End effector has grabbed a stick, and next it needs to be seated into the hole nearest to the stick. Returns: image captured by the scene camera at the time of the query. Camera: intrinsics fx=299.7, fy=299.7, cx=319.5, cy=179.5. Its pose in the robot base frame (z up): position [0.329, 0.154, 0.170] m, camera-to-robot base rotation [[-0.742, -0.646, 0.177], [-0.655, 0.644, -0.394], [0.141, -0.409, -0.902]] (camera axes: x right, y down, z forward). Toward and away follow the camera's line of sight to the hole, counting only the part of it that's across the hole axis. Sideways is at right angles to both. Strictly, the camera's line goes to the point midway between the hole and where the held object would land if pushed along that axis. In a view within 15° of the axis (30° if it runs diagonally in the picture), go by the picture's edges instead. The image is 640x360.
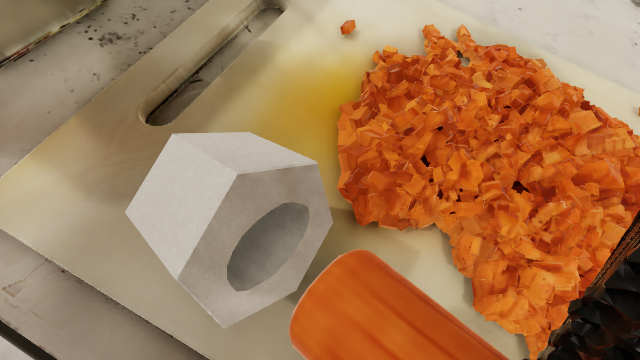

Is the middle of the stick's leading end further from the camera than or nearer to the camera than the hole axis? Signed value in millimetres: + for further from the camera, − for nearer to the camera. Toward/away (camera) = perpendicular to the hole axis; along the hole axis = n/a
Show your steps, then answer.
Leading end at (321, 285), hole at (272, 244)
Gap along the axis ≈ 20.2 mm
Pushed straight in, it lands at (270, 245)
Its miss has a component of 1.2 px nearer to the camera
Scale that way ≈ 2.26 px/mm
Offset = 1.2 / 2.26 = 0.5 mm
=> -0.5
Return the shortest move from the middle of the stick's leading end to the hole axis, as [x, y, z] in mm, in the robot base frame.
[-0.2, -0.7, -0.3]
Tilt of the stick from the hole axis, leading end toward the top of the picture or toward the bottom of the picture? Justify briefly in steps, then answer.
Leading end at (321, 285)
20 mm back along its center line: (393, 347)
If it were straight, that would be at (393, 342)
The difference has a component of 4.0 px toward the bottom of the picture
At about 5.23 px/mm, that's 4.0 / 5.23 = 0.8 mm
Its tail end leans asin(0.8 / 20) = 2° that way, so its leading end points toward the top of the picture
=> up
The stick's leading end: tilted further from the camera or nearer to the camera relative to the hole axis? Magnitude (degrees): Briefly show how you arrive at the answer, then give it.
If it were straight, the stick would be seen about 62° from end-on
It's seen about 70° from end-on
Its tail end leans 70 - 62 = 8° further from the camera, so its leading end points nearer to the camera
=> nearer, 8 degrees
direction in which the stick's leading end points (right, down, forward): [-0.73, -0.44, 0.52]
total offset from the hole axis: 0.8 mm
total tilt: 8 degrees
